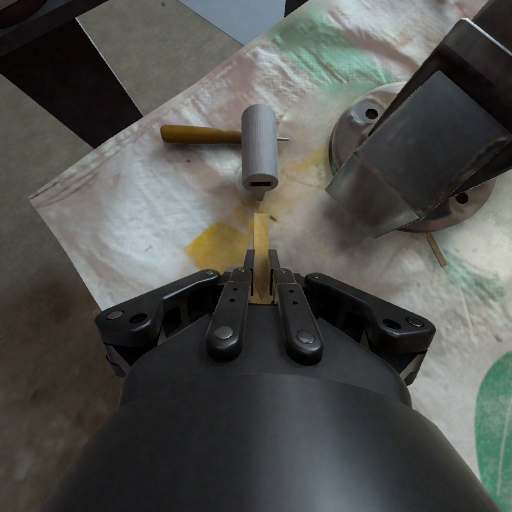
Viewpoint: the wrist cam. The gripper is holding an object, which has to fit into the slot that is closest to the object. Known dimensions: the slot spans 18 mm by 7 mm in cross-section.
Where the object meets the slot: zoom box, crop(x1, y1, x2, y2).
crop(220, 150, 350, 280)
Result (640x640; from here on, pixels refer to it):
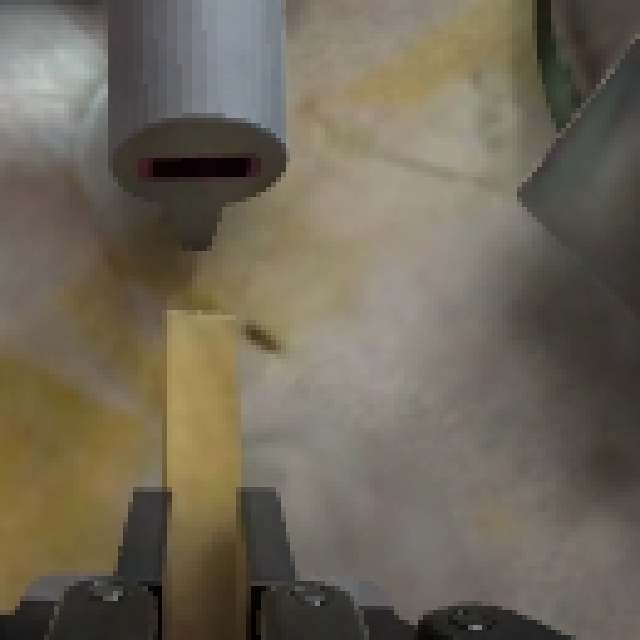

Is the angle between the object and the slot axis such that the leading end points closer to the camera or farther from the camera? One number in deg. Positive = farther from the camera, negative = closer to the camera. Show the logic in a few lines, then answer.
If it were straight, the object would be seen about 70° from end-on
It's seen about 69° from end-on
Its back end leans 70 - 69 = 1° closer to the camera, so its leading end points farther from the camera
Answer: 1

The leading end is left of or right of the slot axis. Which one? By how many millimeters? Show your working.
Leading end at (200, 314), slot at (198, 168)
Gap along the axis ≈ 23.0 mm
Pushed straight in, it lands at (197, 193)
Its miss has a component of 2.5 px left
Scale that way ≈ 5.59 px/mm
Offset = 2.5 / 5.59 = 0.4 mm
Answer: 0.4 mm left

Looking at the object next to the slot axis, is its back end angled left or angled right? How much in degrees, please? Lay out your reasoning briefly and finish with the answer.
Leading end at (200, 314)
50 mm back along its center line: (203, 590)
If it were straight, that would be at (207, 590)
The difference has a component of 3.9 px left
At about 5.77 px/mm, that's 3.9 / 5.77 = 0.7 mm
Its back end leans asin(0.7 / 50) = 1° that way, so its leading end points right
Answer: 1 degree left

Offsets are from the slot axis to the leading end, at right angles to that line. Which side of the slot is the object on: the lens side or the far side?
the far side

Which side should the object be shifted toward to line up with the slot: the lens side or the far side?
the lens side

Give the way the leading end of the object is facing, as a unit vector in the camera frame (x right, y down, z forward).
[-0.01, -0.99, 0.15]
